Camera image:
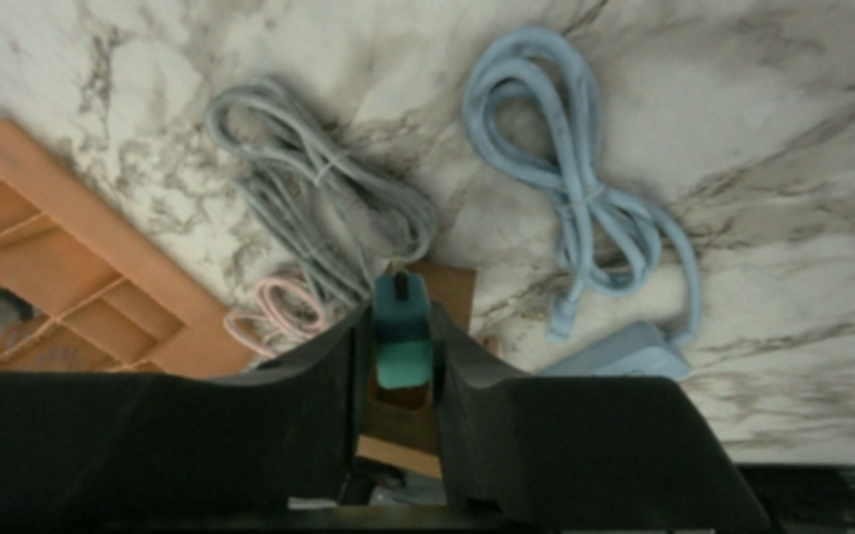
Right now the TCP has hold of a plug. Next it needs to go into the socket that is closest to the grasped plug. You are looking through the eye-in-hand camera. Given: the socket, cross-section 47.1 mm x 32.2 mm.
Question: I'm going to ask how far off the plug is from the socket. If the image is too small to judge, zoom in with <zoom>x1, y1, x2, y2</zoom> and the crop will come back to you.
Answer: <zoom>280, 180, 550, 450</zoom>
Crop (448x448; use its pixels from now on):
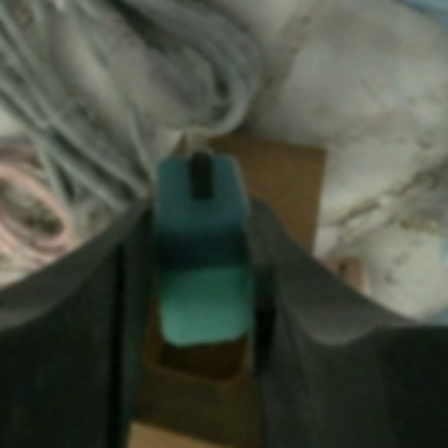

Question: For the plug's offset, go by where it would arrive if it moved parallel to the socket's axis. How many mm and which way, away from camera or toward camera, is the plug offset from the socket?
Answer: 2 mm away from the camera.

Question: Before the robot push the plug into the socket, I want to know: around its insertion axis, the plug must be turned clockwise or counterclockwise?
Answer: Clockwise

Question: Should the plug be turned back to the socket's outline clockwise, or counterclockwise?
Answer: clockwise

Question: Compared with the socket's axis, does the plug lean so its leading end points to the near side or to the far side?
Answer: Near side

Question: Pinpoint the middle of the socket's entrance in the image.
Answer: (208, 307)

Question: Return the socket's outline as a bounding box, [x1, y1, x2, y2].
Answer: [137, 246, 266, 386]

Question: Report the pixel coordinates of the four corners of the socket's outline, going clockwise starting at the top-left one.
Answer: (185, 246), (266, 264), (237, 386), (137, 360)

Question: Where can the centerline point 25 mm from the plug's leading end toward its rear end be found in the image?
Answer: (201, 239)

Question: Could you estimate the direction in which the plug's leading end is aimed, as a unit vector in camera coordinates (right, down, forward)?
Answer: [-0.03, 0.88, 0.48]

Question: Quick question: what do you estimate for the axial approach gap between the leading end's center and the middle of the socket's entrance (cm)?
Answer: 0.4

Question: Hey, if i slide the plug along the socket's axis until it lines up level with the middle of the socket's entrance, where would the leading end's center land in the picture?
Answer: (202, 303)
